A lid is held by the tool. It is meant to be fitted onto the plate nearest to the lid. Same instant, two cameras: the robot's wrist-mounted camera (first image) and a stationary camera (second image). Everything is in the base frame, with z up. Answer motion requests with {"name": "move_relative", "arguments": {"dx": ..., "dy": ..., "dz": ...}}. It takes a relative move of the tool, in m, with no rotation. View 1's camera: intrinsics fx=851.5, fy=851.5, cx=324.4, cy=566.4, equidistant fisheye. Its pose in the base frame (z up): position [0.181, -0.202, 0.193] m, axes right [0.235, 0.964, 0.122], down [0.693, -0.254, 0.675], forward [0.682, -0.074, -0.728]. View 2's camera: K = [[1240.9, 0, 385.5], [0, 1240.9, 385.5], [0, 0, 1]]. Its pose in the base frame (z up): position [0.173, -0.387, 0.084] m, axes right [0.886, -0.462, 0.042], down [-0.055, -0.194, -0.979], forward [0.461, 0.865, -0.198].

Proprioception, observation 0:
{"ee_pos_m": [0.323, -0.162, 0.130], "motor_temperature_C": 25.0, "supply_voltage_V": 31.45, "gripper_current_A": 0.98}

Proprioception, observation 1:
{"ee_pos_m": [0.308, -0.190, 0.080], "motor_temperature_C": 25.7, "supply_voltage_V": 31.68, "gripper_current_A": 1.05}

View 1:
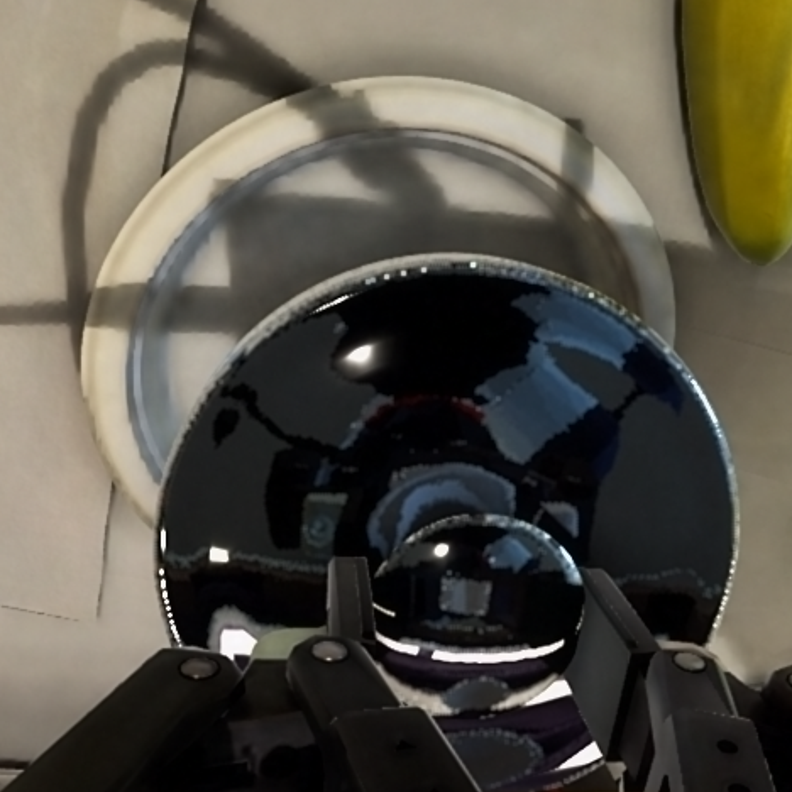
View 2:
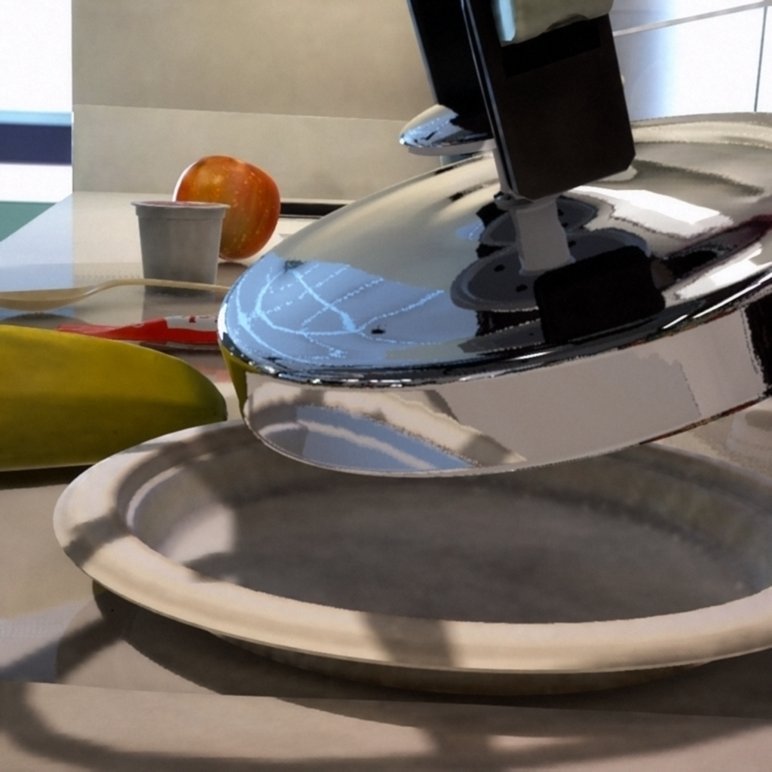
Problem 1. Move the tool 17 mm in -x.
{"name": "move_relative", "arguments": {"dx": -0.017, "dy": 0.000, "dz": 0.000}}
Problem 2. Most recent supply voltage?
31.68 V
